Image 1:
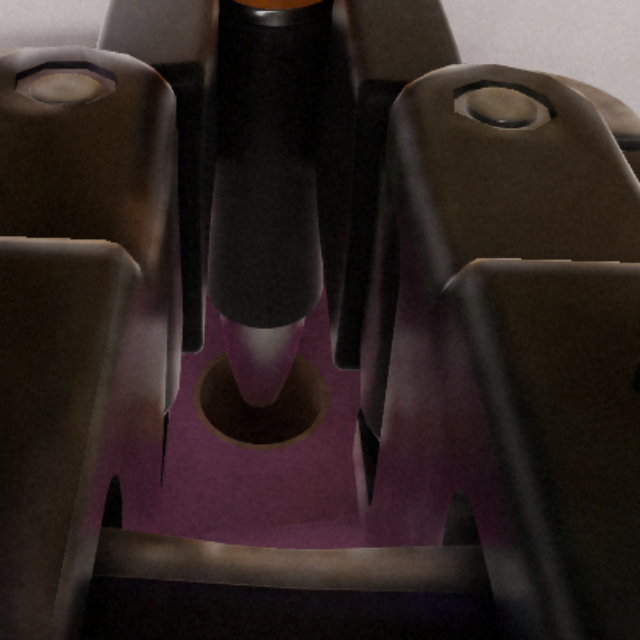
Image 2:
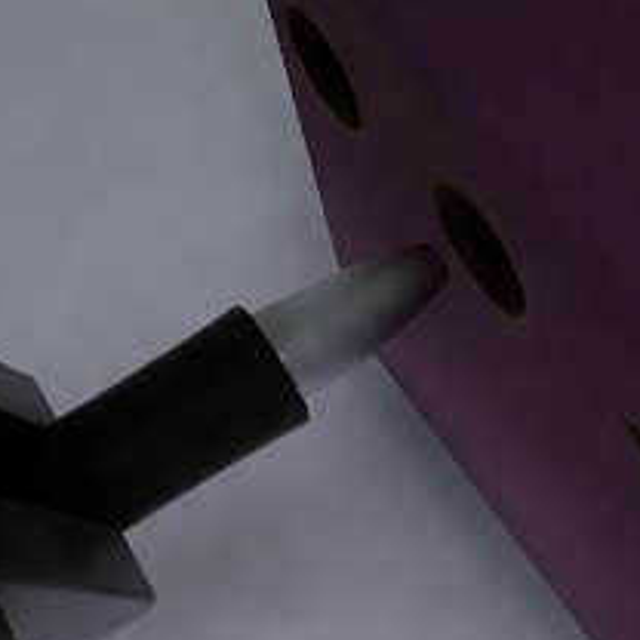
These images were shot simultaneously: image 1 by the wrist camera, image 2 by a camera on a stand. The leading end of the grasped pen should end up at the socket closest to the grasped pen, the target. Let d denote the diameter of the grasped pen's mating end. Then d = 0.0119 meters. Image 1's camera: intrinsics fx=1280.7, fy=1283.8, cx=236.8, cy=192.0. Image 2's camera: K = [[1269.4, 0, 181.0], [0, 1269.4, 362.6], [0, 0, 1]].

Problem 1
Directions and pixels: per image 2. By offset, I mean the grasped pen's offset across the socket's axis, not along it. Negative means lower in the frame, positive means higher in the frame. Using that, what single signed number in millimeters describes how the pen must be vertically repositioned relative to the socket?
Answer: -1 mm

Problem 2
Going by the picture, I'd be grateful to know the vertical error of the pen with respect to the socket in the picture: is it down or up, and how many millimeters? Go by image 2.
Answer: Up, 1 mm

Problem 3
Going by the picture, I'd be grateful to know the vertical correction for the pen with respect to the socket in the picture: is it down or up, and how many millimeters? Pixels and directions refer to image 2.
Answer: Down, 1 mm

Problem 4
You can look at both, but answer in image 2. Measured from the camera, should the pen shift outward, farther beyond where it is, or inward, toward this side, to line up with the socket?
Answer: Outward

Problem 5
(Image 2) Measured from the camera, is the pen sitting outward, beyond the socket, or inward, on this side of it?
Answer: Inward

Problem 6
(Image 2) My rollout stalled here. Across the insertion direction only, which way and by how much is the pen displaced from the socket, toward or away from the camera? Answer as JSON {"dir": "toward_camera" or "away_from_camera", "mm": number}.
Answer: {"dir": "toward_camera", "mm": 4}
